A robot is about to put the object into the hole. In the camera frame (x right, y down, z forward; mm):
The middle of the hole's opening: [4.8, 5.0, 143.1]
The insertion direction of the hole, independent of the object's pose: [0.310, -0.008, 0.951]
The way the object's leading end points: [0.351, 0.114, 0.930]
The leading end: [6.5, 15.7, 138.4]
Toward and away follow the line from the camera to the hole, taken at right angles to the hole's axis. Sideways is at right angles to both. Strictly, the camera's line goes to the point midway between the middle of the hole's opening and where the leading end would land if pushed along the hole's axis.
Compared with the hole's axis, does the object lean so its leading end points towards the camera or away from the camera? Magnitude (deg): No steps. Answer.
towards, 1°
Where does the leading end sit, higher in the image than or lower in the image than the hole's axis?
lower
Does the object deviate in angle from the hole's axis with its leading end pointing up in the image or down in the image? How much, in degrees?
down, 7°
